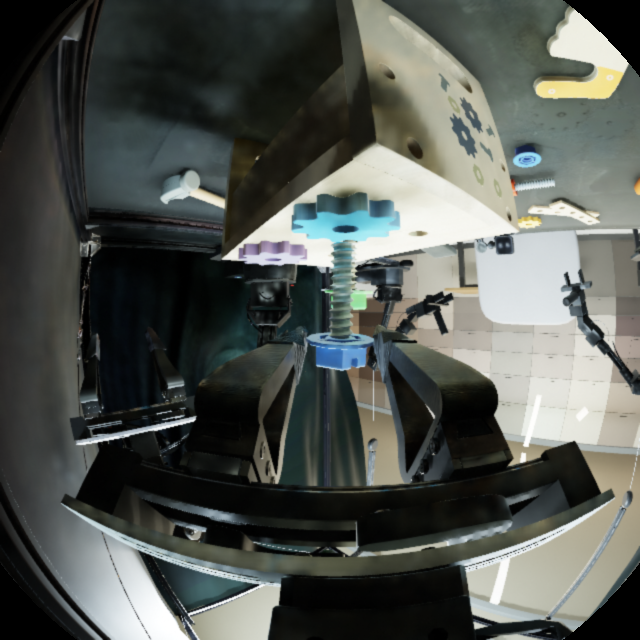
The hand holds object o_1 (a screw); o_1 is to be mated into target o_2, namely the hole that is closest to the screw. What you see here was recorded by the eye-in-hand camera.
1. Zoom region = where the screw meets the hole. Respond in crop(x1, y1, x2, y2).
crop(270, 200, 410, 340)
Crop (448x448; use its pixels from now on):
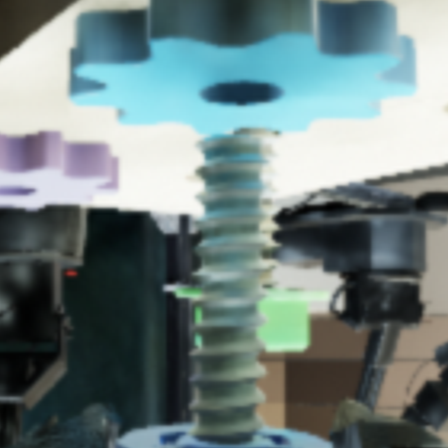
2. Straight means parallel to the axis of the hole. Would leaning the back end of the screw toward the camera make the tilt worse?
No
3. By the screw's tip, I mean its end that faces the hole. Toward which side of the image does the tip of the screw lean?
Right
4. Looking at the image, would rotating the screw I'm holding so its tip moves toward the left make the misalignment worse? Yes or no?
No
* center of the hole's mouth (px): (241, 94)
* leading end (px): (230, 137)
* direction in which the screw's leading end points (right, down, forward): [0.02, -0.99, -0.12]
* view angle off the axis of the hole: 73°
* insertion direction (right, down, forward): [-0.01, -1.00, -0.03]
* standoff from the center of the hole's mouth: 6.9 mm
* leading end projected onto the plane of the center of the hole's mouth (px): (229, 94)
